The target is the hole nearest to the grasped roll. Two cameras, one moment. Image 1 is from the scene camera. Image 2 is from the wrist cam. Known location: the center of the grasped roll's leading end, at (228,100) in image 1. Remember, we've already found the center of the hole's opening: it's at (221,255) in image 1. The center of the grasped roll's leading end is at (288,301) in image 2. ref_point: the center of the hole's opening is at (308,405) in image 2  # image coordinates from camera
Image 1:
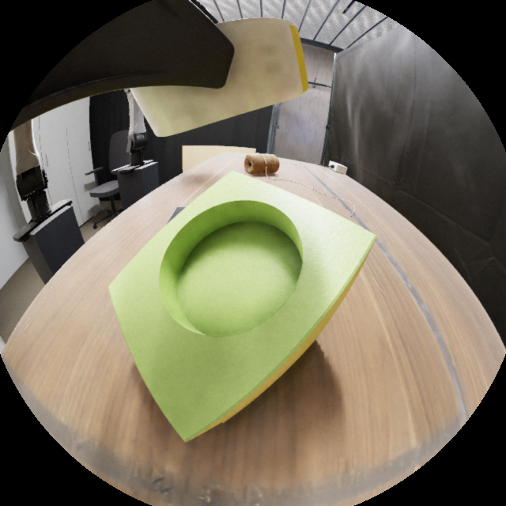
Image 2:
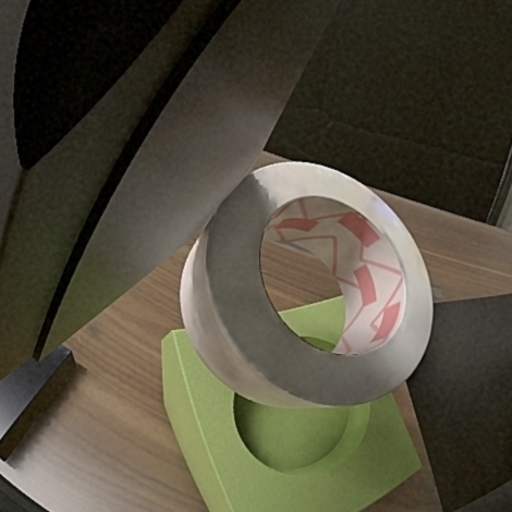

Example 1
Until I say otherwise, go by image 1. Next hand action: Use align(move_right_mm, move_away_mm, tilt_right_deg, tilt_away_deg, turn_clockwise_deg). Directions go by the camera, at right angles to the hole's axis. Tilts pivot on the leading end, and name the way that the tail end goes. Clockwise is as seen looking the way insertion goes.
align(-29.2, -37.0, 0, 1, 0)

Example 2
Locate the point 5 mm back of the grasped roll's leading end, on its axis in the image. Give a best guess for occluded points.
(224,90)

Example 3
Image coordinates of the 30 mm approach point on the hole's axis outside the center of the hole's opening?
(186,205)

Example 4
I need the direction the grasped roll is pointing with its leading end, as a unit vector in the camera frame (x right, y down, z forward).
[0.24, 0.52, 0.82]

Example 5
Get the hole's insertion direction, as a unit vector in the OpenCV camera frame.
[0.25, 0.52, 0.81]

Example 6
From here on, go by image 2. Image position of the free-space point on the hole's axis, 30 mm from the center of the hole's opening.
(349,403)

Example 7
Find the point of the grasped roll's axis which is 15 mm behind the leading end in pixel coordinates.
(314,286)

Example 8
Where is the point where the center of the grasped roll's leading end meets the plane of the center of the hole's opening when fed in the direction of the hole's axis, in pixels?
(237,329)

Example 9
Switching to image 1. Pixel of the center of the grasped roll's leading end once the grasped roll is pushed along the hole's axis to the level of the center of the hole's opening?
(256,184)
